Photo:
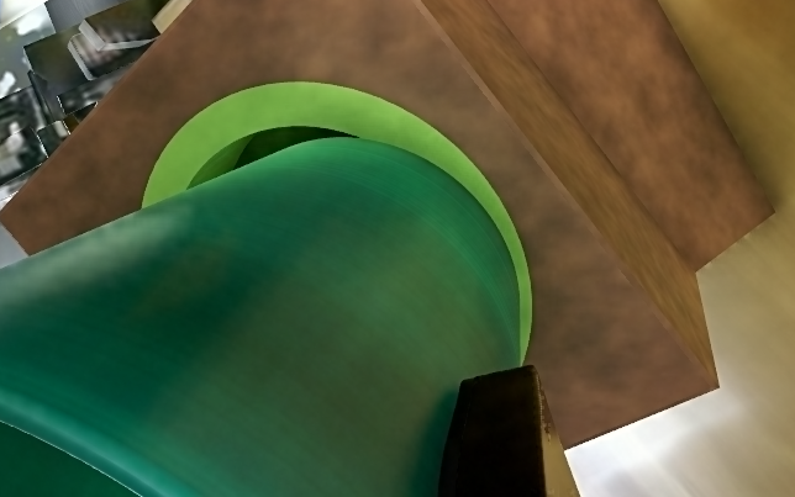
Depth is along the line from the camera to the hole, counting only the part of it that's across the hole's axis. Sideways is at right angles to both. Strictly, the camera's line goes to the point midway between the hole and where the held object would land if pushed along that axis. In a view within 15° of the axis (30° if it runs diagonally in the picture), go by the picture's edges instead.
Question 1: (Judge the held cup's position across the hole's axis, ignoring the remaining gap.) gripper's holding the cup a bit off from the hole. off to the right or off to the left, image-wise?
to the right

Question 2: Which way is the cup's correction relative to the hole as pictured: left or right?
Left

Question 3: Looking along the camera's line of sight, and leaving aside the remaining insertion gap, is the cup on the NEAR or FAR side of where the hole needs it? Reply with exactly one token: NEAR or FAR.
NEAR

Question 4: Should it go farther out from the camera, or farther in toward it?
Farther out from the camera, 12.1 mm.
